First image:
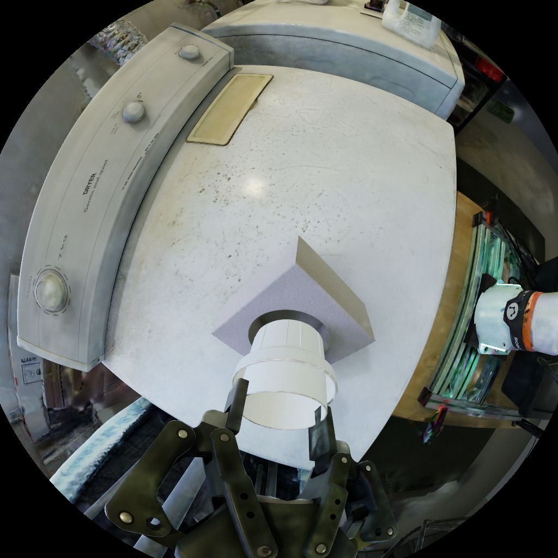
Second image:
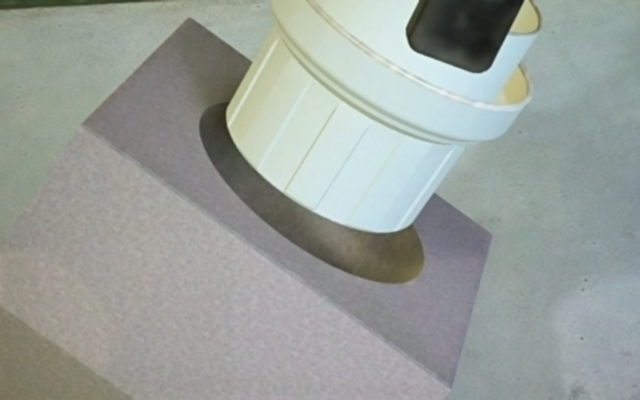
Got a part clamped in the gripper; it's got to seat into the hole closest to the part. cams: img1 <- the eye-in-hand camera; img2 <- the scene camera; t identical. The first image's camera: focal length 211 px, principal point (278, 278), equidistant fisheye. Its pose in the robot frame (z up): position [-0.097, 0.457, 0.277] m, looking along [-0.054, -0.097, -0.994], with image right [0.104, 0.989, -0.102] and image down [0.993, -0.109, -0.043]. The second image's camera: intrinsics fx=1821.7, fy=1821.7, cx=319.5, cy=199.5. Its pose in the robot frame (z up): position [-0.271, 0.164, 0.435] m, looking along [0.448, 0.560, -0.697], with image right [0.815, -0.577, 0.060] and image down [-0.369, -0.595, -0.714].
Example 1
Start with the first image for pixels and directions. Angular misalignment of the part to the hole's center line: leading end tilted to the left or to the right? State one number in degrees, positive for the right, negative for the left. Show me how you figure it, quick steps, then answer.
Leading end at (288, 345)
50 mm back along its center line: (283, 395)
If it were straight, that would be at (281, 397)
The difference has a component of 1.3 px to the right
At about 1.46 px/mm, that's 1.3 / 1.46 = 0.9 mm
Its rear end leans asin(0.9 / 50) = 1° that way, so its leading end points to the left
=> -1
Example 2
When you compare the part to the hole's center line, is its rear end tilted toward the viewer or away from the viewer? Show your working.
If it were straight, the part would be seen about 50° from end-on
It's seen about 45° from end-on
Its rear end leans 50 - 45 = 5° toward the viewer, so its leading end points away from the viewer
=> Toward
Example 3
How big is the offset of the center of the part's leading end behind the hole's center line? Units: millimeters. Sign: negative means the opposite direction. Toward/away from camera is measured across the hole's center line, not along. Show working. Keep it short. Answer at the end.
The first image: leading end at (288, 345), hole at (288, 341)
The second image: leading end at (319, 164), hole at (313, 190)
Let g be the gap along the axis, d the offset away from the first image's camera, and s the offset to the right in the first image
s ≈ 0.3 mm
In the first image it looks 3.6 mm out along the axis: 0.75 g + 0.66 d = 3.6
In the second image it looks -2.8 mm across the axis (right is positive): 0.72 d - 0.69 s = -2.8
Solving: g = 8.0 mm, d = -3.6 mm
=> -3.6
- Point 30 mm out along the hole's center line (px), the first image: (285, 368)
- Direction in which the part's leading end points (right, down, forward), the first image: [0.10, -0.46, 0.88]
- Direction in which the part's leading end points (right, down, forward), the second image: [-0.49, 0.76, 0.42]
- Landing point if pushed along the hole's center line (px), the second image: (303, 186)
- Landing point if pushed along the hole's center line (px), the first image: (289, 338)
